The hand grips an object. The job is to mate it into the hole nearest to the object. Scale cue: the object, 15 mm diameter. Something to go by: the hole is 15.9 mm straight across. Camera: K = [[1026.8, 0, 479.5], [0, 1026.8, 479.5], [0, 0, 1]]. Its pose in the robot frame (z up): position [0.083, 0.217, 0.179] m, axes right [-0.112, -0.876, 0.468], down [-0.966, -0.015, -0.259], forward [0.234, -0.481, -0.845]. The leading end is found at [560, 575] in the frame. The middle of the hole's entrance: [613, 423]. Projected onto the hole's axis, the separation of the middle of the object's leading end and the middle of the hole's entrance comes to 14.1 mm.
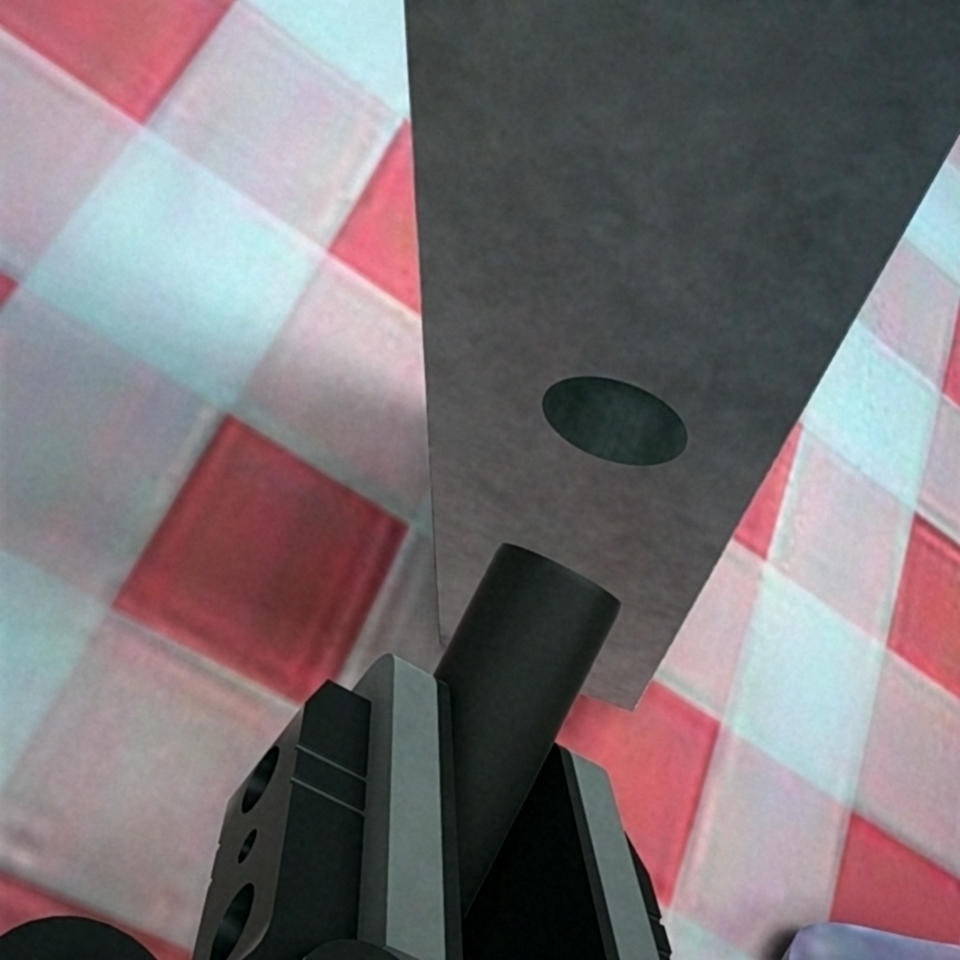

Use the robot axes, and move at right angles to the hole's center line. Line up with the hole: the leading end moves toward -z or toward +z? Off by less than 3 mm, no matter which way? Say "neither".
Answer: +z
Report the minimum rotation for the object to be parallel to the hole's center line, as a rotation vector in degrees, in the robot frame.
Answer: [8, 14, 0]
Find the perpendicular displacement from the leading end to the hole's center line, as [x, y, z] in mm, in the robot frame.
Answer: [2.2, 3.9, 9.2]
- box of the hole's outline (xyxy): [541, 376, 687, 465]
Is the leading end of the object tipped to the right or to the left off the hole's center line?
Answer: right
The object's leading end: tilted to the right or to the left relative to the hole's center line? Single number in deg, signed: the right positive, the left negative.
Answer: 7
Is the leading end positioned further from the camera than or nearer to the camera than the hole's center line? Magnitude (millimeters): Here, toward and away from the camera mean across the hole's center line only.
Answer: further, 10.3 mm
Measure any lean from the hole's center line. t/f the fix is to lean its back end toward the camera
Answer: true
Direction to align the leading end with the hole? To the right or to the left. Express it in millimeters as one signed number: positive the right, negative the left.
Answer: 0.0
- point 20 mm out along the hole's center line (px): [555, 589]
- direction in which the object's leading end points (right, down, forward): [0.46, -0.87, 0.18]
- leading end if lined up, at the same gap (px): [573, 537]
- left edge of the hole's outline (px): [542, 399]
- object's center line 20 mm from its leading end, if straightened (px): [499, 749]
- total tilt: 17 degrees
